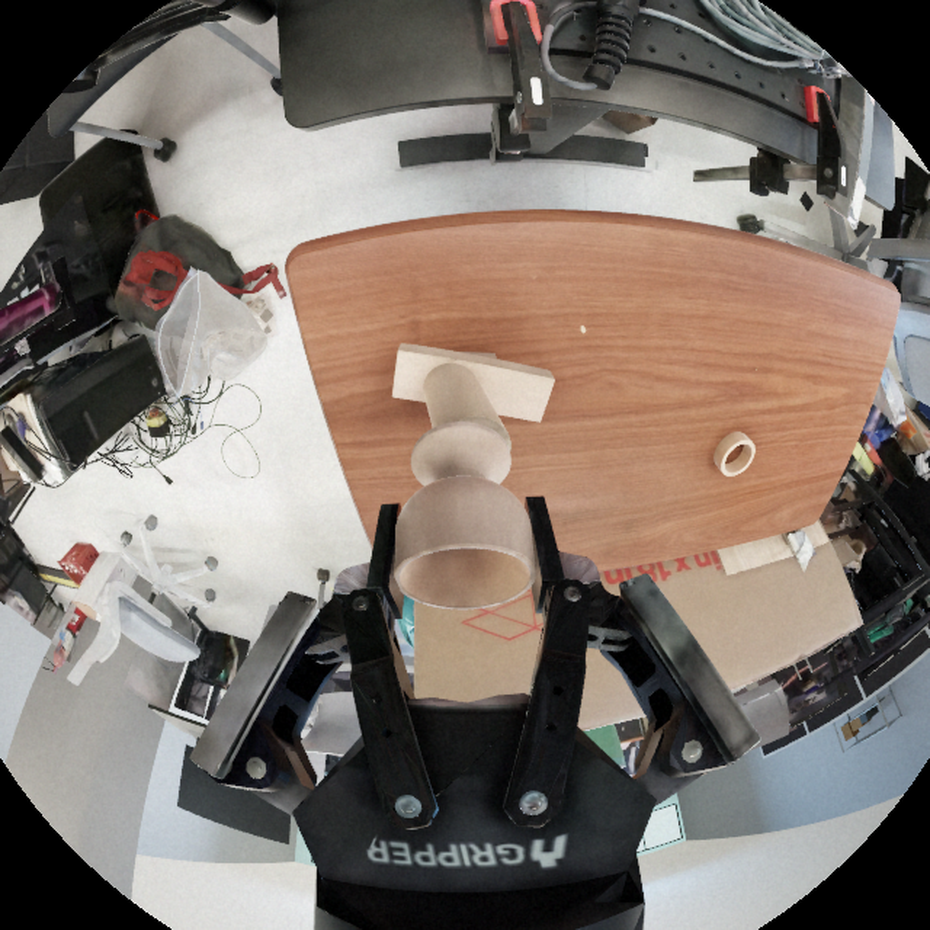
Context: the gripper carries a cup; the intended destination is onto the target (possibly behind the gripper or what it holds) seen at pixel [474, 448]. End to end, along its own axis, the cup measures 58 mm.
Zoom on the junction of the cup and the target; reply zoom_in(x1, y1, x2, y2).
zoom_in(310, 370, 590, 650)
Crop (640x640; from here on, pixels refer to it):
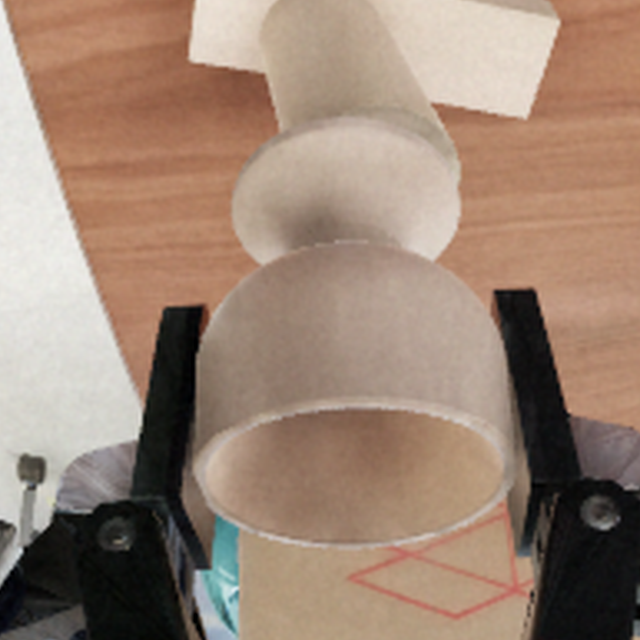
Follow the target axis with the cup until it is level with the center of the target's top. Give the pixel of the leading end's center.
[345, 185]
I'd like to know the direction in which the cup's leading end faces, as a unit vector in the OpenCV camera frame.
[-0.03, -0.71, 0.70]
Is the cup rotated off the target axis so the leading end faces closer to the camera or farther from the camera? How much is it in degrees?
closer, 9.0°
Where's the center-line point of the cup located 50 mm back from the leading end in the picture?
[352, 441]
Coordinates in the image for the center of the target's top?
[377, 177]
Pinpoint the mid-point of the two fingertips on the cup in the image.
[349, 327]
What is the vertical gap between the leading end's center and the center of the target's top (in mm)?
5.1 mm
